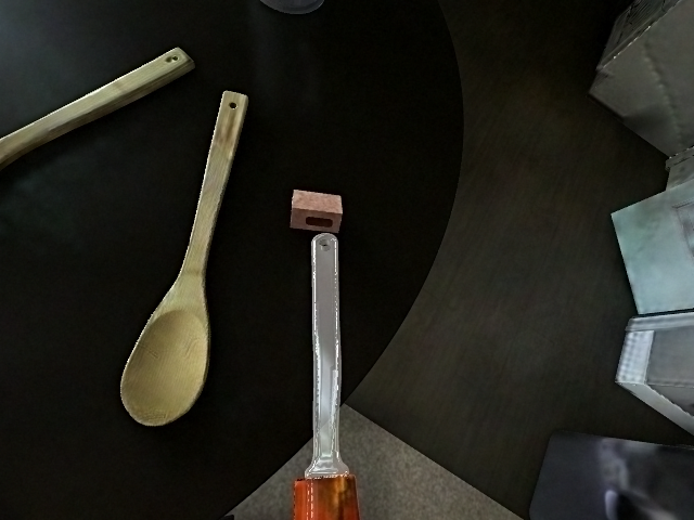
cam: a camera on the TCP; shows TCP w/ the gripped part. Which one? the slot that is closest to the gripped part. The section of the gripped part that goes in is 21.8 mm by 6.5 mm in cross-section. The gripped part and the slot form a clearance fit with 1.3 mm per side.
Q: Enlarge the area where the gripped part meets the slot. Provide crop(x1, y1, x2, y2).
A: crop(250, 200, 360, 310)
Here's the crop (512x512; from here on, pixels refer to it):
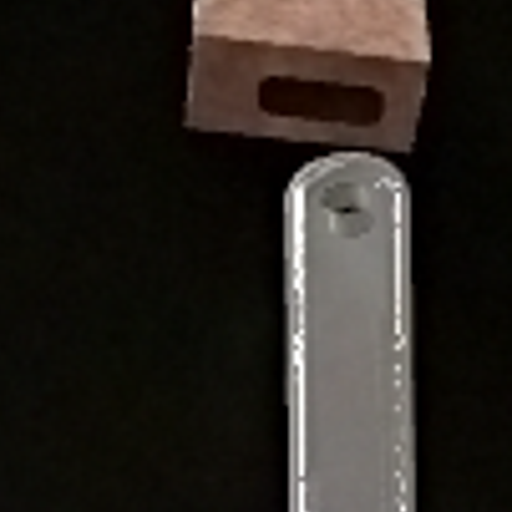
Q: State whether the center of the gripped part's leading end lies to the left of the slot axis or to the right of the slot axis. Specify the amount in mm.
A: 4.2 mm right
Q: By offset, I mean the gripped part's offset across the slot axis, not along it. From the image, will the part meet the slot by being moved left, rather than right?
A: Yes
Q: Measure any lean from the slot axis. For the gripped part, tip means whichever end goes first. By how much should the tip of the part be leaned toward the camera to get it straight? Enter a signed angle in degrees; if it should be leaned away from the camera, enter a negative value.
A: -8°
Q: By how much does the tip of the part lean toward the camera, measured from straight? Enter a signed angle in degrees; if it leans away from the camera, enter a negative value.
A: 8°
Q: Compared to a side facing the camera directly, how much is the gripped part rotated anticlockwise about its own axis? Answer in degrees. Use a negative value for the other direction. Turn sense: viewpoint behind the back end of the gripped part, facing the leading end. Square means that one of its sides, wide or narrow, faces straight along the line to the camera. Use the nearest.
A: 7
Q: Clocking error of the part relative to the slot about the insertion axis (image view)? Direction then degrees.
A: CCW 17 deg
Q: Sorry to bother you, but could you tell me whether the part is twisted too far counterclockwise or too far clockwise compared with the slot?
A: Counterclockwise
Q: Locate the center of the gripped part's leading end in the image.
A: (346, 160)
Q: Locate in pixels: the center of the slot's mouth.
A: (322, 101)
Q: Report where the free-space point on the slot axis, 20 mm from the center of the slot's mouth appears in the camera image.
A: (323, 166)
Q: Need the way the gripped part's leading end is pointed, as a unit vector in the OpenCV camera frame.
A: [-0.06, -0.77, 0.64]
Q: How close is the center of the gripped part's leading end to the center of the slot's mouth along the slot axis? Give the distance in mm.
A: 18.0 mm
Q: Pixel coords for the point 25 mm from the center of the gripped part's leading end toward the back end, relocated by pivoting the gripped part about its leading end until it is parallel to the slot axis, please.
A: (349, 251)
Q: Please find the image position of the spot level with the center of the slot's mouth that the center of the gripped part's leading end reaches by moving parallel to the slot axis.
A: (344, 102)
